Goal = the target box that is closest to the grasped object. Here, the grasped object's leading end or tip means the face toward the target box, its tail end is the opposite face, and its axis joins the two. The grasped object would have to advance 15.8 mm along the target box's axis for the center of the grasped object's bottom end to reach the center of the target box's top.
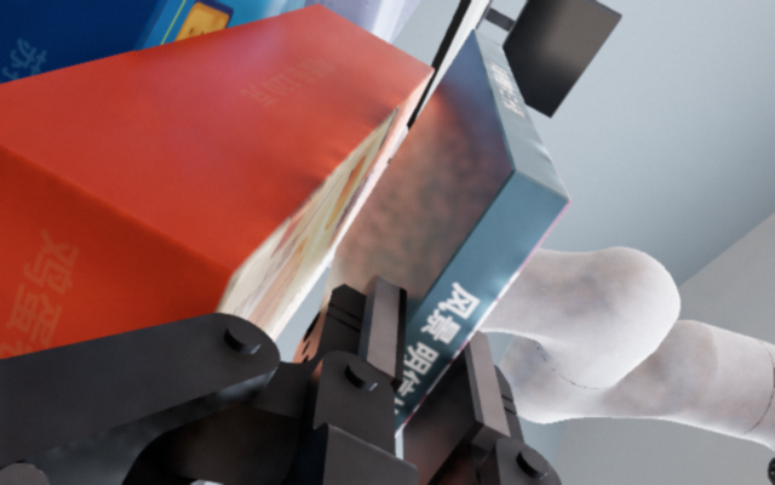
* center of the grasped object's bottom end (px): (388, 224)
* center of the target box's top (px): (321, 246)
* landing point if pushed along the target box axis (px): (338, 197)
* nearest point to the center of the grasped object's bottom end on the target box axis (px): (365, 270)

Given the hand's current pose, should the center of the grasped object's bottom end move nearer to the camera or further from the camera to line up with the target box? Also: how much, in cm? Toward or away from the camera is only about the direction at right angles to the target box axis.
Can't tell exactly from this view: somewhere between 2.3 cm further and 4.2 cm further. A closer look or another angle would help.

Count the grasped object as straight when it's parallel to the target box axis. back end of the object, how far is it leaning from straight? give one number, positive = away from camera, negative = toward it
+10°

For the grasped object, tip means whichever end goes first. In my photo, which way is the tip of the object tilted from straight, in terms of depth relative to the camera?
Toward the camera

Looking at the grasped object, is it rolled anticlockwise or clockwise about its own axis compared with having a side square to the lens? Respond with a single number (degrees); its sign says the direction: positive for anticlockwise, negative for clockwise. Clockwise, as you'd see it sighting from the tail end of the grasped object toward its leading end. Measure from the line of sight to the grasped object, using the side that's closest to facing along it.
+21

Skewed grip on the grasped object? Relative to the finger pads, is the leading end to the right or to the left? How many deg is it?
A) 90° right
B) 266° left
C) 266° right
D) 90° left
D

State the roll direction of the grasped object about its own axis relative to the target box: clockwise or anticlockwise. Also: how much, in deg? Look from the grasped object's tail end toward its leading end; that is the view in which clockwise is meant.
1° clockwise
